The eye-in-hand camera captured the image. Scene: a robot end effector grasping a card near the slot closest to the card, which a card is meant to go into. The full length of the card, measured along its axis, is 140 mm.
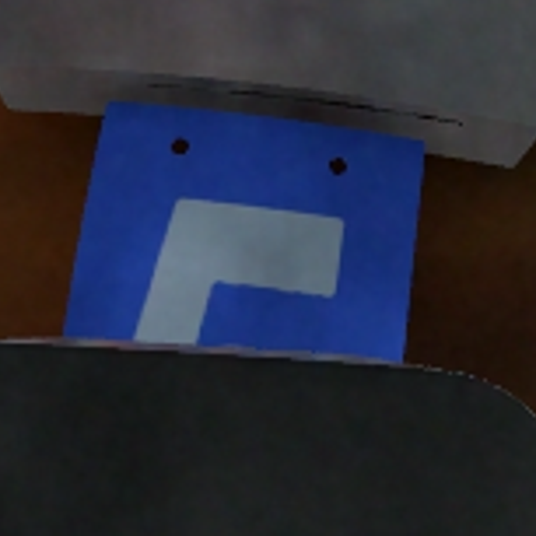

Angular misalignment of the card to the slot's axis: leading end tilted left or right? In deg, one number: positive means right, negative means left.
-1
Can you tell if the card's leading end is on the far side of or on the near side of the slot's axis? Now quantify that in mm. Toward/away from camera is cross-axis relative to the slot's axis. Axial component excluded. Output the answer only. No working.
Far side, 2.5 mm
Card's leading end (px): [264, 113]
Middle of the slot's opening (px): [301, 98]
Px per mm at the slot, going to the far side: 1.9
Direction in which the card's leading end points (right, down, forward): [0.11, -0.99, 0.09]
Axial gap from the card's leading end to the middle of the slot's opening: 4.0 mm
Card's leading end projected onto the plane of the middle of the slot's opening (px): [266, 99]
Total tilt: 1 degree
